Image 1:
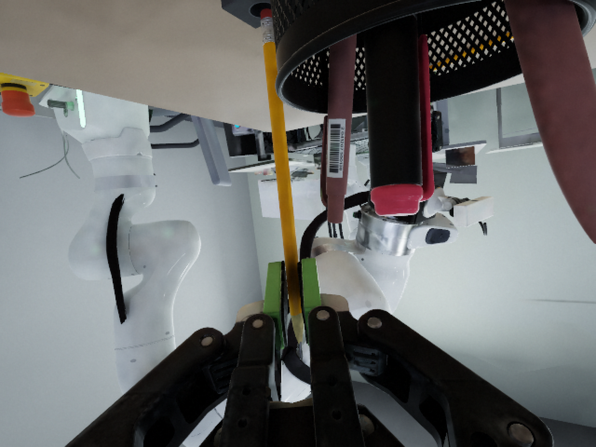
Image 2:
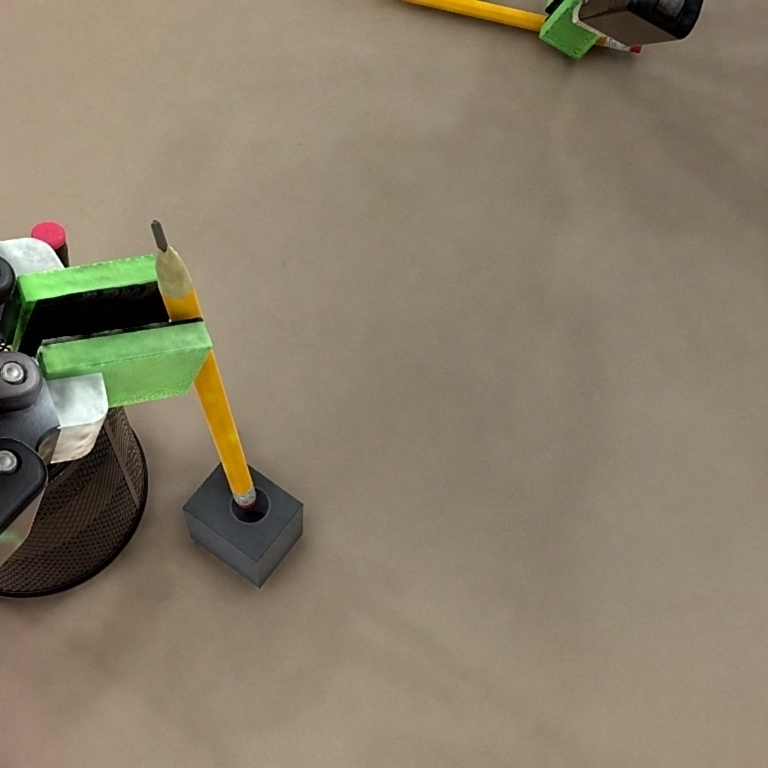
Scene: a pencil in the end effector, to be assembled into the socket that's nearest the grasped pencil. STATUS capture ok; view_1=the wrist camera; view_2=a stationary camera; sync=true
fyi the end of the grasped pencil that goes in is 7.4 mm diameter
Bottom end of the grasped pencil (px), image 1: (266, 12)
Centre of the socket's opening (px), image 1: (262, 10)
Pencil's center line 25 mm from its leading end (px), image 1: (271, 62)
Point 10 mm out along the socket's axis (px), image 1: (264, 30)
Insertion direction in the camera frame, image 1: [-0.11, -0.99, -0.12]
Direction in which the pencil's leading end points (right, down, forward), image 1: [-0.10, -0.99, -0.06]
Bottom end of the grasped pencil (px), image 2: (246, 499)
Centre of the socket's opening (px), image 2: (250, 505)
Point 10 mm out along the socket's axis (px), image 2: (249, 495)
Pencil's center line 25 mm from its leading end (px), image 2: (238, 476)
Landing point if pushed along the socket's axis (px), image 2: (246, 500)
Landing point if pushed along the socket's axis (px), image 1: (266, 9)
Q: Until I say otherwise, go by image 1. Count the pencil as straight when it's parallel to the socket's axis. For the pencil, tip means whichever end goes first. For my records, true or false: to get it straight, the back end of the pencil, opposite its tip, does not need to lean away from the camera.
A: False
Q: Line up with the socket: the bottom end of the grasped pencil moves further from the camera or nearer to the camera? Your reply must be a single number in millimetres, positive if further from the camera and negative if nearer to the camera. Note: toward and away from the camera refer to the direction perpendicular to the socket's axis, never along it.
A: 0.8
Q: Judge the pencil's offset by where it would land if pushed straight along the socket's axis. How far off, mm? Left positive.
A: -2.0 mm
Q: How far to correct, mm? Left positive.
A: 2.0 mm
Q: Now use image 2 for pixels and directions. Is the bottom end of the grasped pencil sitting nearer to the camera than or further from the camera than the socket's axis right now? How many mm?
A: 1.9 mm further
